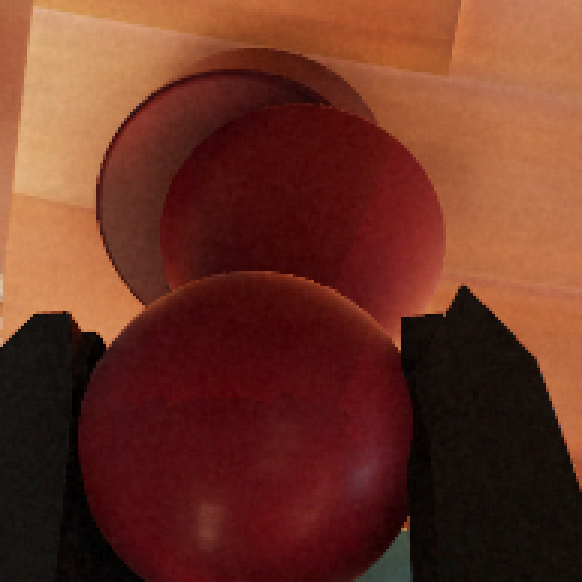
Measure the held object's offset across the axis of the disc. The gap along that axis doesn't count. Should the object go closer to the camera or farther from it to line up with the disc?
Closer

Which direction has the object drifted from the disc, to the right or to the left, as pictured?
It has drifted to the right.
